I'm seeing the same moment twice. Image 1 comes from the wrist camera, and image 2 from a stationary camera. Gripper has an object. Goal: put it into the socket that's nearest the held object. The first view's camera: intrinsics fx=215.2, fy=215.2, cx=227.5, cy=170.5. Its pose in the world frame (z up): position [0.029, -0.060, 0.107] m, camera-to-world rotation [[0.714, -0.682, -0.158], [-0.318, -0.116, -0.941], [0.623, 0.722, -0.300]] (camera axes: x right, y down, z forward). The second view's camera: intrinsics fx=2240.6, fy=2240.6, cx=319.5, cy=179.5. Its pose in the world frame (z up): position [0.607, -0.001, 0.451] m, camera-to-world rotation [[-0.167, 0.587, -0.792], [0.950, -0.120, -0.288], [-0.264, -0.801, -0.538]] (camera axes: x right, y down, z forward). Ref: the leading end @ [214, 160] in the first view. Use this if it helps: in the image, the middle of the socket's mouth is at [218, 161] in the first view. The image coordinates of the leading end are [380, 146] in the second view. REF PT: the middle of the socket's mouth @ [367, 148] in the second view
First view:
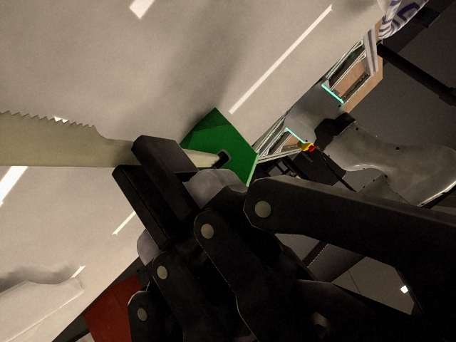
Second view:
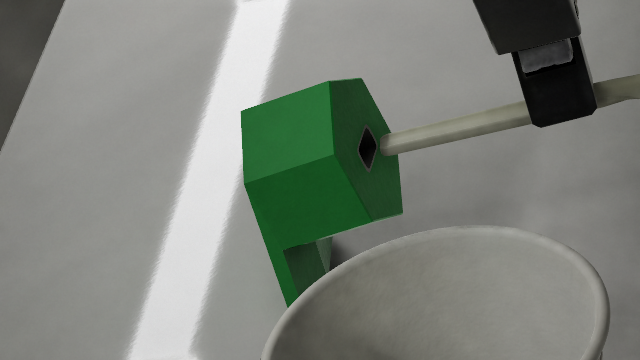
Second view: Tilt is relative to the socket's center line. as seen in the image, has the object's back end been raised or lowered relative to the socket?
it's been lowered.
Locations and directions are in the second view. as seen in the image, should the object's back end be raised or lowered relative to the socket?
it should be raised.
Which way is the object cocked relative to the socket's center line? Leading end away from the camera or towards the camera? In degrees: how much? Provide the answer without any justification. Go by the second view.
14.0 deg towards
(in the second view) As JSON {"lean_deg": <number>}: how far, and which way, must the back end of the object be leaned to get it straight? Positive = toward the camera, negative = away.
{"lean_deg": 14.0}
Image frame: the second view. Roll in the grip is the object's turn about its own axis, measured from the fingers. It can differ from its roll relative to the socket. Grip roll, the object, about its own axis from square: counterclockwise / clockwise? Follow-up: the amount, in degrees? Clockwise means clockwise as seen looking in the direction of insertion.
2.9 deg clockwise
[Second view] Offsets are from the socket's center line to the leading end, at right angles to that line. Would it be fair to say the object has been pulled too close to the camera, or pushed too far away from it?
pushed
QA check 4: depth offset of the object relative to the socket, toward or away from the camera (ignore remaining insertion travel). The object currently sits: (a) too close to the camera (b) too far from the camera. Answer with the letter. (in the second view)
b
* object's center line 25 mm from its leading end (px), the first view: [194, 159]
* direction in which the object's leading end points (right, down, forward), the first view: [0.42, -0.01, 0.91]
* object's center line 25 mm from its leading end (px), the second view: [453, 129]
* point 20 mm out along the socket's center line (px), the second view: [420, 130]
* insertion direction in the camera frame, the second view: [-0.87, 0.28, 0.39]
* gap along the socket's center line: 4.1 mm
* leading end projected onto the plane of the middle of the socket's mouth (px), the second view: [369, 150]
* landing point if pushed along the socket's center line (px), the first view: [215, 161]
